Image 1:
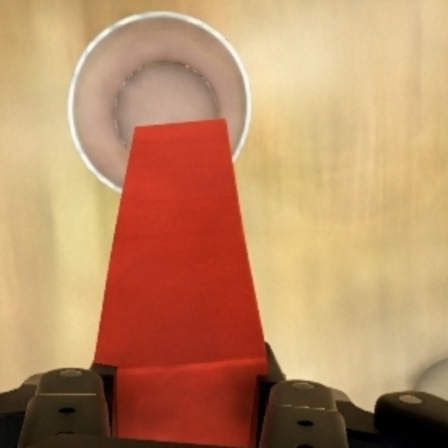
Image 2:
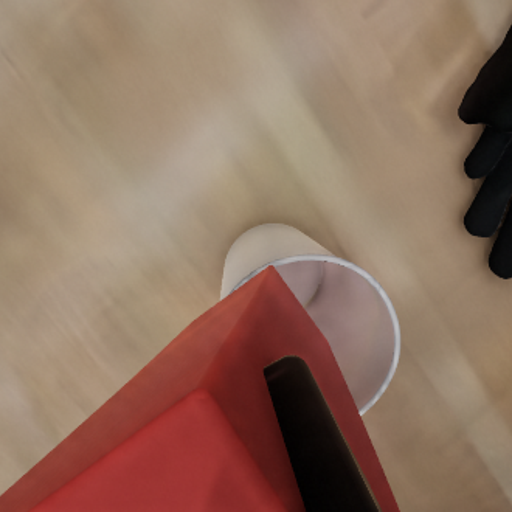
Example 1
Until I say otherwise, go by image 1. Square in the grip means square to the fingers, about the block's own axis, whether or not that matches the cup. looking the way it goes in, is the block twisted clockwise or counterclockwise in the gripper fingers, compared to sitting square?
counterclockwise
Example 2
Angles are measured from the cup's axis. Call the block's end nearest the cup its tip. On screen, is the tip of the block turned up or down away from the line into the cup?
up
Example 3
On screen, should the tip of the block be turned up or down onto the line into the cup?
down
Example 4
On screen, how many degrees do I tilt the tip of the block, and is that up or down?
20°, down
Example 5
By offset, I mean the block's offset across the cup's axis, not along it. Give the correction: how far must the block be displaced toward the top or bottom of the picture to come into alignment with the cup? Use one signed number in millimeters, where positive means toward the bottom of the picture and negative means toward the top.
-22.1 mm
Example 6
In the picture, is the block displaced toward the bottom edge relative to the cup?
Yes
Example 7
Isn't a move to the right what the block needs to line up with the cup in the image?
No
